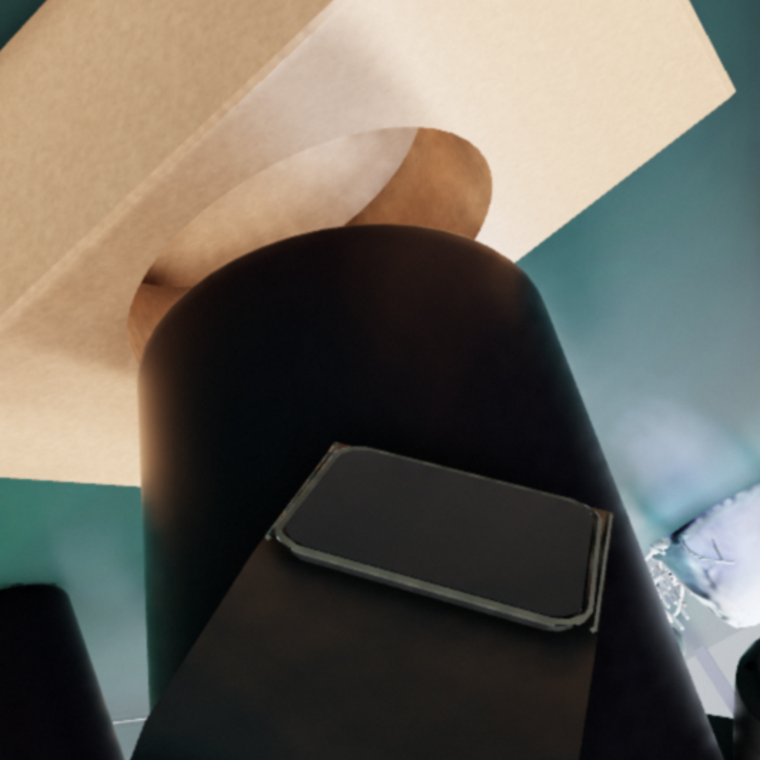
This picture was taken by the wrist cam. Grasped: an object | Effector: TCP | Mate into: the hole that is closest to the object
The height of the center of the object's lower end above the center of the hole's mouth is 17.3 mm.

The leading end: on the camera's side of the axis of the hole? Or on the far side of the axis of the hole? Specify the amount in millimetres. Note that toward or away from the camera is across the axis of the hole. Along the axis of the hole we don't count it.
camera's side, 1.5 mm

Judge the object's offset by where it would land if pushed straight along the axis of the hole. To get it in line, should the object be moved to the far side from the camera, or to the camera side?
To the far side from the camera, 1.5 mm.

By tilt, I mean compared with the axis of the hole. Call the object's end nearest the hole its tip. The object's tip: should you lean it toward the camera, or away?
toward

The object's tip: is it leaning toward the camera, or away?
away

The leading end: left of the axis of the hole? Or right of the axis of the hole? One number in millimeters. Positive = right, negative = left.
-3.4

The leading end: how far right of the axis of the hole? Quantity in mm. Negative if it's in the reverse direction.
-3.4

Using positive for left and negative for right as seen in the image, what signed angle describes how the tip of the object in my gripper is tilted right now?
-13°
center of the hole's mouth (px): (317, 273)
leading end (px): (345, 369)
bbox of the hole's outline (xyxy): [127, 126, 491, 389]
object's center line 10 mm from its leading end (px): (356, 425)
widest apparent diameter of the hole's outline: 402 px
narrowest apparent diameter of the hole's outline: 198 px
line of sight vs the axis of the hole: 61°
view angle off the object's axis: 54°
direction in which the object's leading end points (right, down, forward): [-0.15, -0.75, 0.65]
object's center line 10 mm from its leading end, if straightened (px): (375, 425)
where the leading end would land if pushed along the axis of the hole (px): (296, 280)
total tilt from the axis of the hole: 19°
